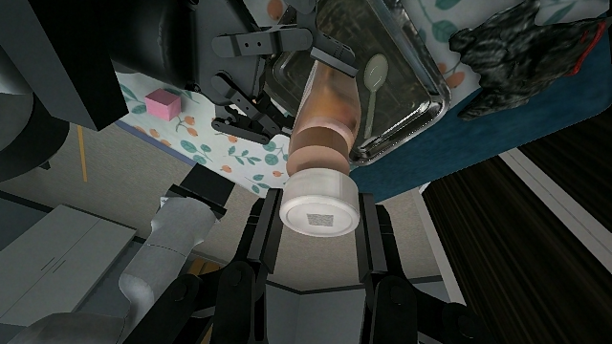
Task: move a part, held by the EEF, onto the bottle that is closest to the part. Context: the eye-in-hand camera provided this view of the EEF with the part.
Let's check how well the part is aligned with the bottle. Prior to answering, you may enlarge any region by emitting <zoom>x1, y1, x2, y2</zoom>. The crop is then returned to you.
<zoom>250, 120, 390, 260</zoom>
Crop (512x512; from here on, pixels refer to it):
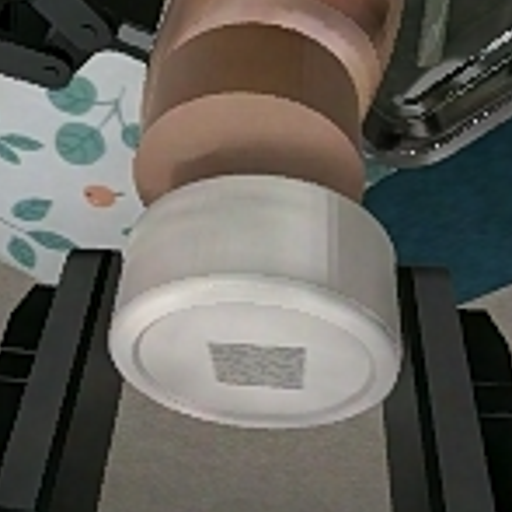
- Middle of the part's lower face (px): [258, 264]
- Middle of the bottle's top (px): [247, 186]
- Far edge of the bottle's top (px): [241, 259]
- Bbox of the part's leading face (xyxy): [128, 172, 395, 333]
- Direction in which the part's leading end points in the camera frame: [0.11, -0.74, 0.67]
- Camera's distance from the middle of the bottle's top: 10.5 cm
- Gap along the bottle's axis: 0.93 cm
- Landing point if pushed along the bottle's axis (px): [262, 219]
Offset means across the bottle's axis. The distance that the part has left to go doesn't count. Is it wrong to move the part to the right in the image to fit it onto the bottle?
Yes
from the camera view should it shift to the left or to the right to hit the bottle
to the left
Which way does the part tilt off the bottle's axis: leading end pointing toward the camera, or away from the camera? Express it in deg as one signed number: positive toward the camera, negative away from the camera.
+2.0
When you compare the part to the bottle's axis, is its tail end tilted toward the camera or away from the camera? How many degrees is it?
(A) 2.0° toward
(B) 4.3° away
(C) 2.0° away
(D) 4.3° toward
C
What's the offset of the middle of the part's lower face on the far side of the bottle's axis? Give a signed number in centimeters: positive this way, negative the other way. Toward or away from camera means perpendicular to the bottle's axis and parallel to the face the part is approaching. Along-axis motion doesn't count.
+0.75
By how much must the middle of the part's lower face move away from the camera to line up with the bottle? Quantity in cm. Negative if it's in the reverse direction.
-0.75
